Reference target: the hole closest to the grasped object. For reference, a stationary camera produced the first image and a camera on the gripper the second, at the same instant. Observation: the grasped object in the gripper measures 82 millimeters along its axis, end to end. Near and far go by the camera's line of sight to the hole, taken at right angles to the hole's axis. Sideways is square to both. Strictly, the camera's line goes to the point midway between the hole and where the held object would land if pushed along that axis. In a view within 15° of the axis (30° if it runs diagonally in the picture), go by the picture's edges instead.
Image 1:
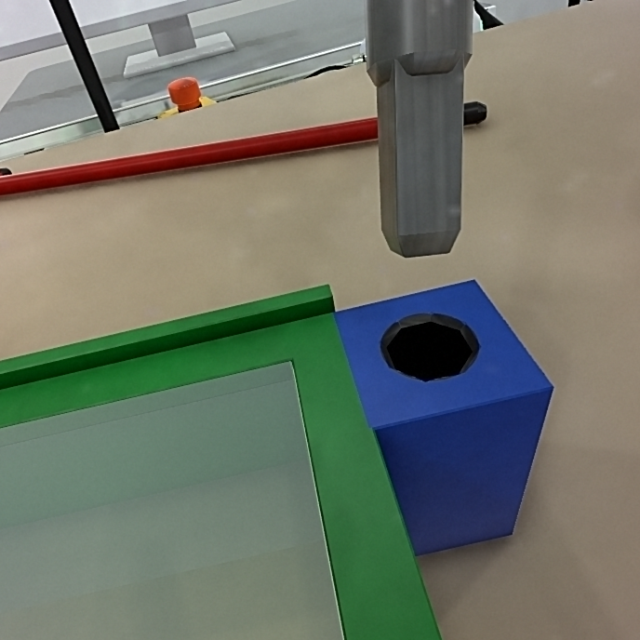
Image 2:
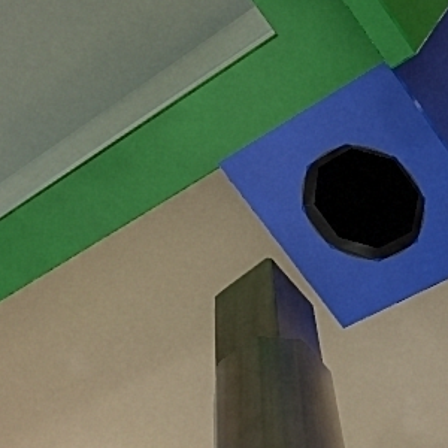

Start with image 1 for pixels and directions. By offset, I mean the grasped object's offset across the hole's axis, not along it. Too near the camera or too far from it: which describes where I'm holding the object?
Too near the camera.
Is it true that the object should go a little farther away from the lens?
Yes
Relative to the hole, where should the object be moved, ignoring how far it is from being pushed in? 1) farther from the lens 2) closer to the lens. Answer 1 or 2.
1
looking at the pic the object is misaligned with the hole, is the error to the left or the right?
to the left
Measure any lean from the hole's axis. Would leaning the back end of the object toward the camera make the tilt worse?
No
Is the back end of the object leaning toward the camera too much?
No
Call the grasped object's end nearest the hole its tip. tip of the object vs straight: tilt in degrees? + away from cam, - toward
-25°
